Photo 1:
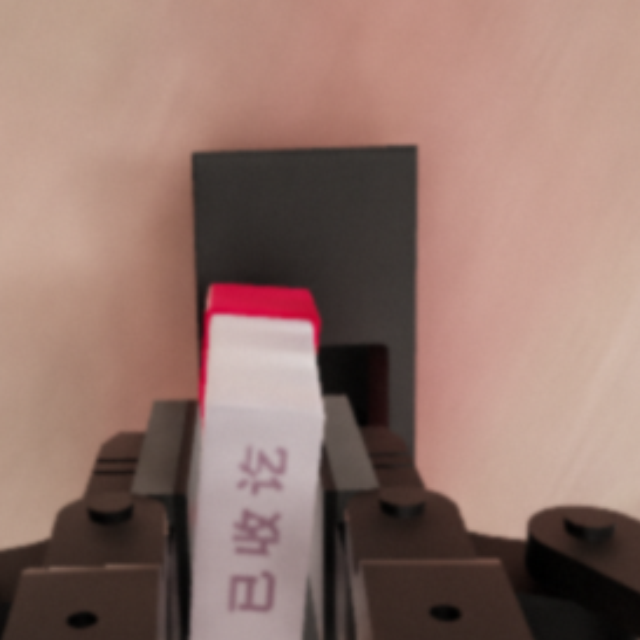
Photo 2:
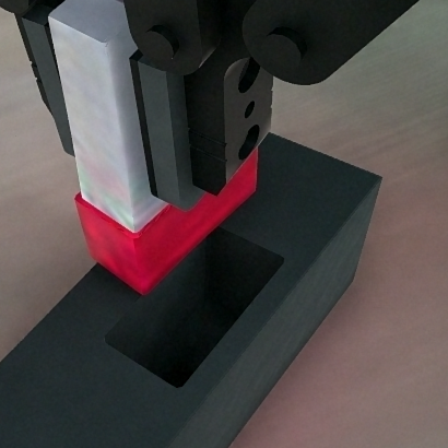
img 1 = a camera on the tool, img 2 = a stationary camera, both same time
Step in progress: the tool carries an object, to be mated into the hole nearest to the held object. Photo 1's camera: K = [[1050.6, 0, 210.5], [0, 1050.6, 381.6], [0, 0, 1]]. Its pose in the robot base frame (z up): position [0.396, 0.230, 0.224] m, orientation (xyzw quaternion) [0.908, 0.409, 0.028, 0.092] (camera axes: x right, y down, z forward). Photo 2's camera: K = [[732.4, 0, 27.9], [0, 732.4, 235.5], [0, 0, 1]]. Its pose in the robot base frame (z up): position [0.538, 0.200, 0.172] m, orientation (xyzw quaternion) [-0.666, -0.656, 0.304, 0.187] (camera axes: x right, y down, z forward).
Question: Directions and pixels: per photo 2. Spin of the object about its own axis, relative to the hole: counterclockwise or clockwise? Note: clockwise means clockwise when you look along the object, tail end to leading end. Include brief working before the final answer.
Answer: Across its leading end, its midline runs from (115, 275) to (227, 172)
Matched to the hole, that would run from (122, 280) to (220, 168)
So it's rolled about 6° clockwise
Answer: Clockwise
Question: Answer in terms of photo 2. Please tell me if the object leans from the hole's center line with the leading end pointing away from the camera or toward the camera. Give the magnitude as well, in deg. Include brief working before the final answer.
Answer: If it were straight, the object would be seen about 41° from end-on
It's seen about 38° from end-on
Its tail end leans 41 - 38 = 3° toward the camera, so its leading end points away from the camera
Answer: 3° away
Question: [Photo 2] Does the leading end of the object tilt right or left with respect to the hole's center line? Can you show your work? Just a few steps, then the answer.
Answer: Leading end at (173, 222)
10 mm back along its center line: (170, 194)
If it were straight, that would be at (172, 192)
The difference has a component of 2.4 px left
At about 4.68 px/mm, that's 2.4 / 4.68 = 0.5 mm
Its tail end leans asin(0.5 / 10) = 3° that way, so its leading end points right
Answer: Right
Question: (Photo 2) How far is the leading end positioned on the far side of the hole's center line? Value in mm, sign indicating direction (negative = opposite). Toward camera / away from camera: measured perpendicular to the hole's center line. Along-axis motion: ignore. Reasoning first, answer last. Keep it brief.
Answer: Photo 2: leading end at (173, 222), hole at (195, 298)
Photo 1: leading end at (250, 392), hole at (333, 455)
Let g be the gap along the axis, d the offset away from photo 2's camera, and s the offset to the right in photo 2
s ≈ -4.8 mm
In photo 2 it looks 17.1 mm out along the axis: 0.58 g + 0.81 d + 0.02 s = 17.1
In photo 1 it looks -15.0 mm out along the axis: 0.27 g - 0.92 d - 0.28 s = -15.0
Solving: g = 3.4 mm, d = 18.8 mm
Answer: 18.8
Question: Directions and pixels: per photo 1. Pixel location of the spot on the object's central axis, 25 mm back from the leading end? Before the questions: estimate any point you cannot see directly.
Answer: (252, 438)
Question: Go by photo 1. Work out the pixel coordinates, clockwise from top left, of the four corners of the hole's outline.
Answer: (276, 346), (388, 343), (388, 560), (280, 562)
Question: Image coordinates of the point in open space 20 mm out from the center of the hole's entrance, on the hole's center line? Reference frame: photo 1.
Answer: (344, 487)
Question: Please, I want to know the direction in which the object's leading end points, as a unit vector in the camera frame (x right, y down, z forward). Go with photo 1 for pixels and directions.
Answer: [0.03, -0.27, 0.96]
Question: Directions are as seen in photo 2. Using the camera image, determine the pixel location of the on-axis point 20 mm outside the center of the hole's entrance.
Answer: (196, 238)
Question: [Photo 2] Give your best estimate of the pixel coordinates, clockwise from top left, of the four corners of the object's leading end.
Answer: (87, 255), (198, 155), (258, 189), (144, 297)
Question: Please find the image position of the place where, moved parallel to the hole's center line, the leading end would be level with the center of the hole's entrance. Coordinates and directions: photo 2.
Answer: (173, 232)
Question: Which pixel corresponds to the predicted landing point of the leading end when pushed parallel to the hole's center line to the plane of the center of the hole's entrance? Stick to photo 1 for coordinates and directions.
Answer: (250, 388)
